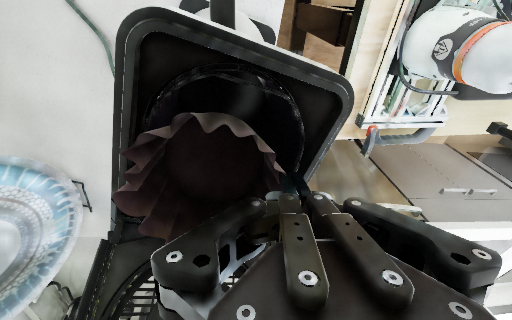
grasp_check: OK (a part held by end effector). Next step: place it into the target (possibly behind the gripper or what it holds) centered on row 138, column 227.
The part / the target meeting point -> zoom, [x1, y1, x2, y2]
[10, 0, 300, 290]
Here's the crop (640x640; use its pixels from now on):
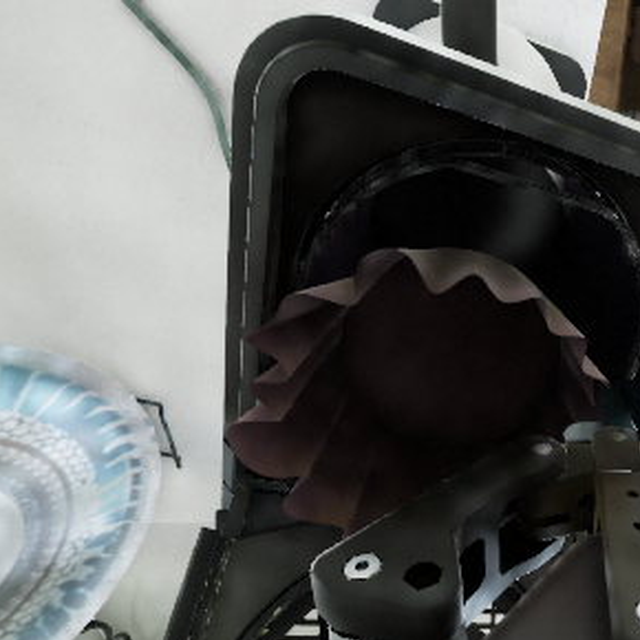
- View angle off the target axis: 31°
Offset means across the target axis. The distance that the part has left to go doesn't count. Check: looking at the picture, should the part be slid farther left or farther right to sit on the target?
Farther right
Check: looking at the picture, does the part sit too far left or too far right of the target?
Too far left
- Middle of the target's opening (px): x=480, y=305
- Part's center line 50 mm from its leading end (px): x=445, y=417
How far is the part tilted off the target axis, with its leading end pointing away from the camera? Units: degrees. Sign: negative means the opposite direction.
+13
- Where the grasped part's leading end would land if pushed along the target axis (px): x=453, y=339
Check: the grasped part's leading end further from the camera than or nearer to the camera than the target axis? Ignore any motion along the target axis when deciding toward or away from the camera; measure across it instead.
Further
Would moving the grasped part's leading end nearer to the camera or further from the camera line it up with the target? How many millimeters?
Nearer, 17.0 mm
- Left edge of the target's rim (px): x=310, y=311
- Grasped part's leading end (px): x=453, y=355
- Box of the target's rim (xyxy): [308, 137, 636, 421]
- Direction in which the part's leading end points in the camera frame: [-0.11, -0.41, 0.91]
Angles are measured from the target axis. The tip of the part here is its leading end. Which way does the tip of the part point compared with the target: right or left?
Right
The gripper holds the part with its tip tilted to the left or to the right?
The tip is tilted to the right.
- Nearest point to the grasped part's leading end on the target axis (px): x=481, y=320
